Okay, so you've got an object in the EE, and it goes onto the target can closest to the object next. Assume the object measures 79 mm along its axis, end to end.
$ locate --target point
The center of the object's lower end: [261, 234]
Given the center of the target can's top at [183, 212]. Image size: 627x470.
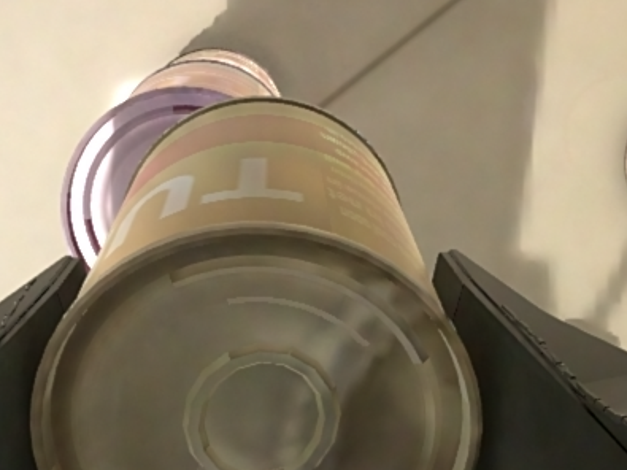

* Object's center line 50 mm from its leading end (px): [259, 346]
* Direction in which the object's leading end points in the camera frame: [0.00, -0.29, 0.96]

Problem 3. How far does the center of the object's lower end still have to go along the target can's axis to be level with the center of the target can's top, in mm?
Can't tell exactly when looking along the axis: about 9 to 32 mm. A side view would settle it.
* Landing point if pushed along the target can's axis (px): [261, 208]
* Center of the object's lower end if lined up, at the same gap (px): [175, 238]
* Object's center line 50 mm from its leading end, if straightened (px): [264, 316]

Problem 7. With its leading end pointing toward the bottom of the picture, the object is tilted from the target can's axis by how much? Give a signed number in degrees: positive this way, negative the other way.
-5

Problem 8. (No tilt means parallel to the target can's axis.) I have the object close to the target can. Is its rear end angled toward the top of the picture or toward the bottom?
Bottom

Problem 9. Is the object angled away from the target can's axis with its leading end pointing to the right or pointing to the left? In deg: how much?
Right, 1°
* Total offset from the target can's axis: 16.5 mm
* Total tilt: 5°
